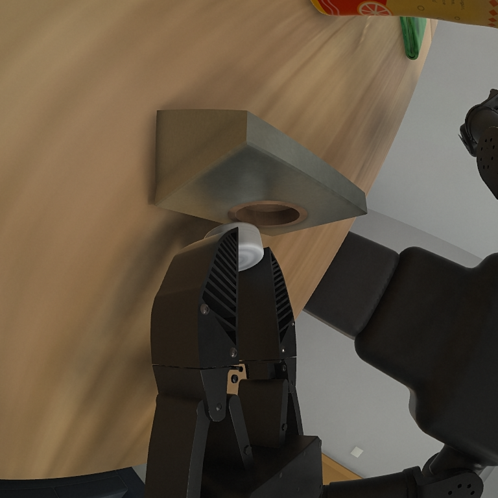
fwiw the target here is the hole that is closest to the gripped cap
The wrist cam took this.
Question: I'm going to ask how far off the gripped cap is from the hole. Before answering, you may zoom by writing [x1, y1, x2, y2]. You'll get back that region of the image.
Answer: [90, 130, 330, 370]
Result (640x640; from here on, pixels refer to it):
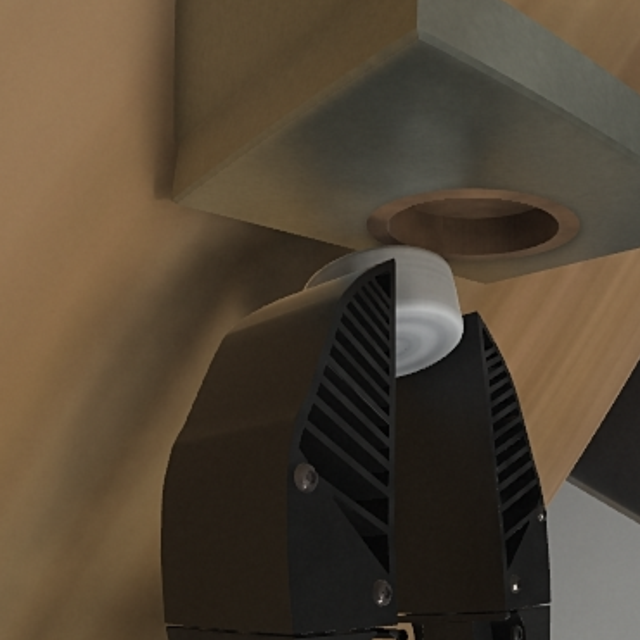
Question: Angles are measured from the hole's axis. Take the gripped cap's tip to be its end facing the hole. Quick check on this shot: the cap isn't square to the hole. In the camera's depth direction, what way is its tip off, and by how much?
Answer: Away from the camera, 18°
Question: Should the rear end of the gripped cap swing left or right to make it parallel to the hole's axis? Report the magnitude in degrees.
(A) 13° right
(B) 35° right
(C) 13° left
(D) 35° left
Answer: C
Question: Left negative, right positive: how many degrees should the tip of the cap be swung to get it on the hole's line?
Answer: 13°
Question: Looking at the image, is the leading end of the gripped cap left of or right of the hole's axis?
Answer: left
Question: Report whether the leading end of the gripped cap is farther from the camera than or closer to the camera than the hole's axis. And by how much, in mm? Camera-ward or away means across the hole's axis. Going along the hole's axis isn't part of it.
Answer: 15.4 mm farther
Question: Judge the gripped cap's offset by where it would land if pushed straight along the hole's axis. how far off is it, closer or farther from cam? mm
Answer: farther, 15.4 mm
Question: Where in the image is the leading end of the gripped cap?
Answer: (377, 290)
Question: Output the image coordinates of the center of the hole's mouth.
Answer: (473, 229)
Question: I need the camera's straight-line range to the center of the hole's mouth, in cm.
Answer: 12.9 cm
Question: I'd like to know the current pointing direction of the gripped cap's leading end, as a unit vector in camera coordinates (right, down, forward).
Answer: [-0.22, -0.85, 0.48]
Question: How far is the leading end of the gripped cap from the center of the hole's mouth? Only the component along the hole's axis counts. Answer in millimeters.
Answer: 8.3 mm
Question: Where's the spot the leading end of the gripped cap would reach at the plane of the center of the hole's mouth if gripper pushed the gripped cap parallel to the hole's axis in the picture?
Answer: (378, 252)
